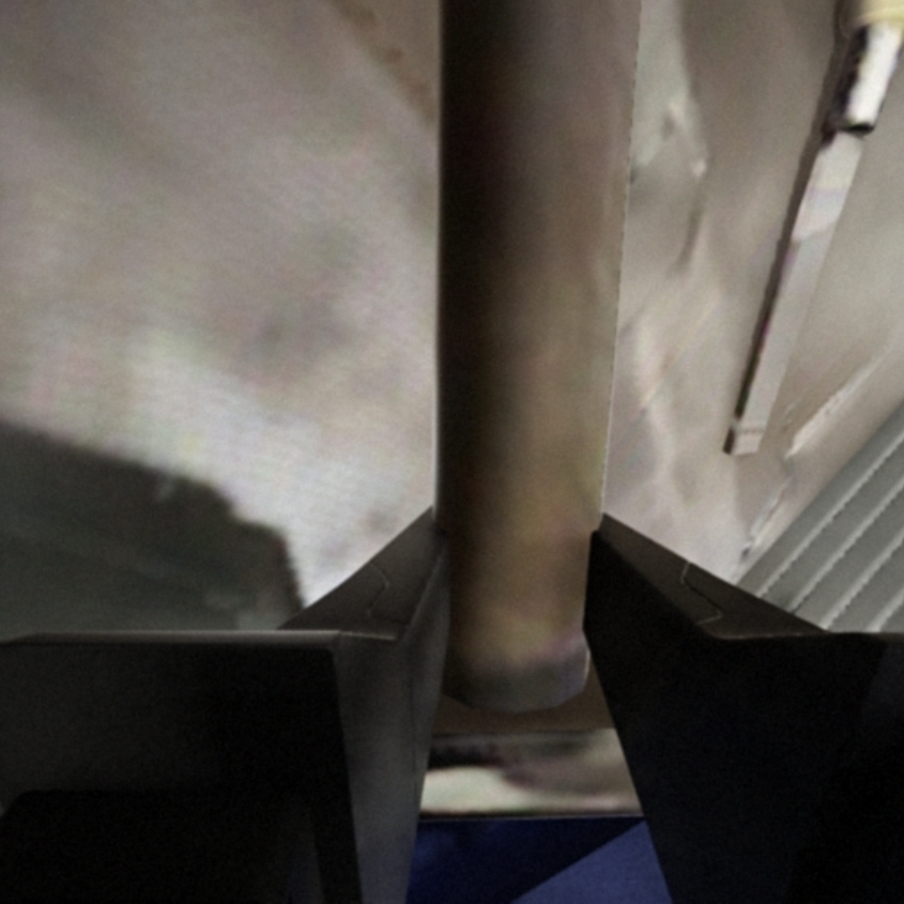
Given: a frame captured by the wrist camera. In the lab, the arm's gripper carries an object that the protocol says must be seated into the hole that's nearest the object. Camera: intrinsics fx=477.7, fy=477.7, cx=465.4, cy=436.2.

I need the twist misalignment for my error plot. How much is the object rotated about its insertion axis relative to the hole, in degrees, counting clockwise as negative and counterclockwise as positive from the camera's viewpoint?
-23°

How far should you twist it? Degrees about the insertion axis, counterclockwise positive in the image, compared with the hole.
+23

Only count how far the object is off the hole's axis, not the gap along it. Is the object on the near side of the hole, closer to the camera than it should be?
No

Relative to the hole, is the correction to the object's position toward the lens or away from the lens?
Toward the lens

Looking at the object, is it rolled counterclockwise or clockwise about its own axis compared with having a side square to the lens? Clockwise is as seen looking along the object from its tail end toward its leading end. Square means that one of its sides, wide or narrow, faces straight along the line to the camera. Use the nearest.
counterclockwise

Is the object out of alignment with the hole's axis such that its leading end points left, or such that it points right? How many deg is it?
left, 1°

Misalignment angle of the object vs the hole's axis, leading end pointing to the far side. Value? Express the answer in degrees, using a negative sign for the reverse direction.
-1
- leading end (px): (532, 765)
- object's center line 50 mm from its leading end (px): (540, 585)
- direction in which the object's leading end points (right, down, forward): [0.01, 0.95, 0.32]
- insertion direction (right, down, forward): [0.04, 0.94, 0.33]
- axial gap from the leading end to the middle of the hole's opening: 2.8 mm
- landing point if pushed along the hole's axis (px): (532, 773)
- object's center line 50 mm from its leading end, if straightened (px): (535, 586)
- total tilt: 1°
